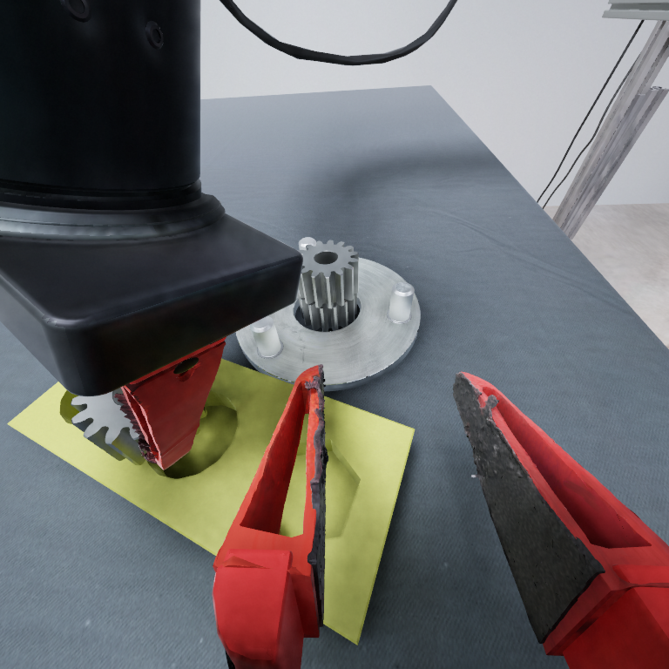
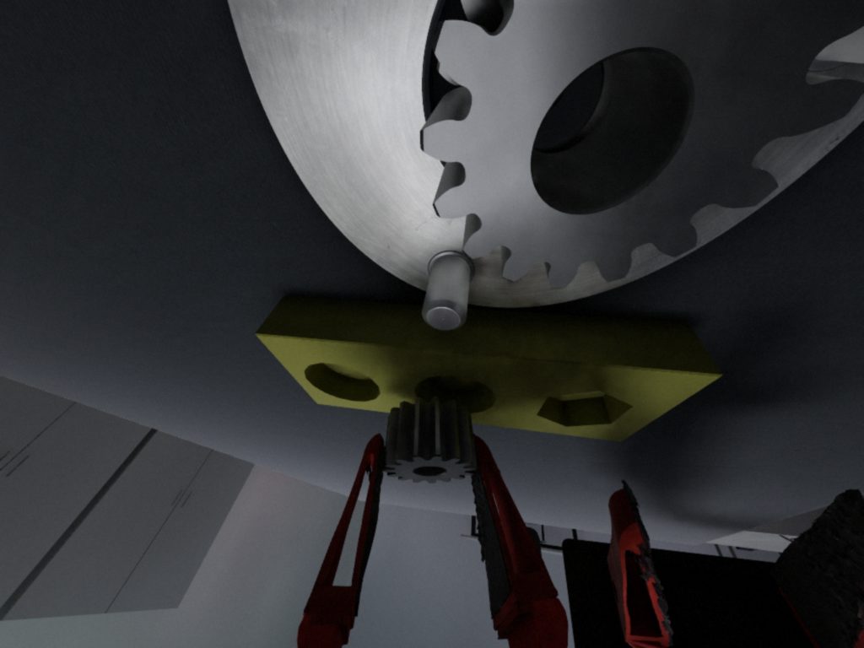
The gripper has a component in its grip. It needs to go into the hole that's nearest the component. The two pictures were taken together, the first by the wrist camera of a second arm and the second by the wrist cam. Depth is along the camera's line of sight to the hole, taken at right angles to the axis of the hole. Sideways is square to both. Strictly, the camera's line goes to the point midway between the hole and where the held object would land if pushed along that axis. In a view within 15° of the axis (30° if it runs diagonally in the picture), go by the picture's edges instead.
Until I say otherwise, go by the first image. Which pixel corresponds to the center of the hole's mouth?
[192, 430]

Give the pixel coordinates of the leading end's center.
[158, 416]

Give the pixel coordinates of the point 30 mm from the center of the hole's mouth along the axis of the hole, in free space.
[161, 399]

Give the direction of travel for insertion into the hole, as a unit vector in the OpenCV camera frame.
[0.06, 0.66, 0.75]

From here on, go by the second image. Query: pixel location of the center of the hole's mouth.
[454, 396]

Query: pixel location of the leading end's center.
[429, 416]

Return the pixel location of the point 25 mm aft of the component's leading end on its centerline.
[429, 469]

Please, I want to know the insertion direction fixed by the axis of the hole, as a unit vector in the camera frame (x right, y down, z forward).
[0.15, -0.75, 0.65]

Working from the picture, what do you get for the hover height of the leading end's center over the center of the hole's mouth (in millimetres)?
11.0 mm

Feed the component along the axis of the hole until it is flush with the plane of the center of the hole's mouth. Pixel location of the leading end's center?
[432, 396]

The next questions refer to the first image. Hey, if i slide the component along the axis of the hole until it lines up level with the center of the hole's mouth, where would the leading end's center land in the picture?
[170, 427]

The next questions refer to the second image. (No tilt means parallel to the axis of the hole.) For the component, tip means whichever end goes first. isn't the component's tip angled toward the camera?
no

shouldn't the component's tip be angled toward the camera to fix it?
yes

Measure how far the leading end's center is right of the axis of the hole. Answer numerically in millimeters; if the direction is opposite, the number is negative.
-11.5

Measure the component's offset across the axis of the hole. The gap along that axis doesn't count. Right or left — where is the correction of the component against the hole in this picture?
Right

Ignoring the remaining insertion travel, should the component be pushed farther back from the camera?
No.

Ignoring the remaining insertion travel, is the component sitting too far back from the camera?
Yes.

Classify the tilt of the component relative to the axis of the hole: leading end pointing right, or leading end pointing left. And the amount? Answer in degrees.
left, 9 degrees

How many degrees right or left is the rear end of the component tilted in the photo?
9° right.

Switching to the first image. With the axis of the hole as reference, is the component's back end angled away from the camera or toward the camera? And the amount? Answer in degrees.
toward, 8 degrees

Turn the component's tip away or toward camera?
toward
